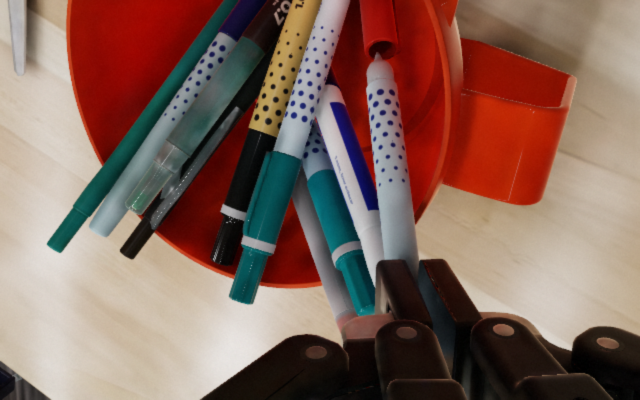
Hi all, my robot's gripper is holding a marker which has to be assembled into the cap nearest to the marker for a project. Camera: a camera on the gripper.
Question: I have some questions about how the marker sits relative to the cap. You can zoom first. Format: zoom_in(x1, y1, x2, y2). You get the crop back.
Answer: zoom_in(320, 10, 460, 150)
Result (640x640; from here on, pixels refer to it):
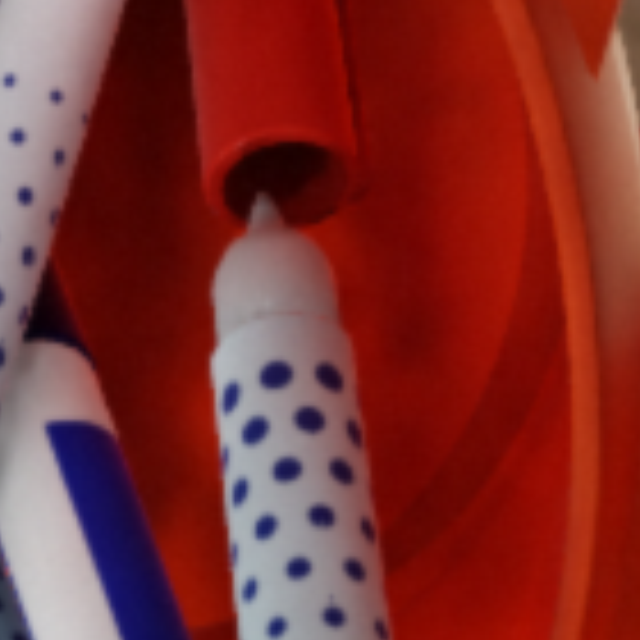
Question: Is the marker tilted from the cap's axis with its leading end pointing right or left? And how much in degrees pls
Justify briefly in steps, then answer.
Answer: Leading end at (262,195)
30 mm back along its center line: (302,532)
If it were straight, that would be at (301,533)
The difference has a component of 0.8 px right
At about 14.73 px/mm, that's 0.8 / 14.73 = 0.1 mm
Its back end leans asin(0.1 / 30) = 0° that way
Answer: 0 deg
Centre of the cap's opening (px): (285,185)
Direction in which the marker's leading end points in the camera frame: [-0.05, -0.88, 0.48]
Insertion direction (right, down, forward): [-0.05, -0.88, 0.47]
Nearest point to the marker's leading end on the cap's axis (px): (286,194)
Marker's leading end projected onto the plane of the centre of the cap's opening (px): (261,186)
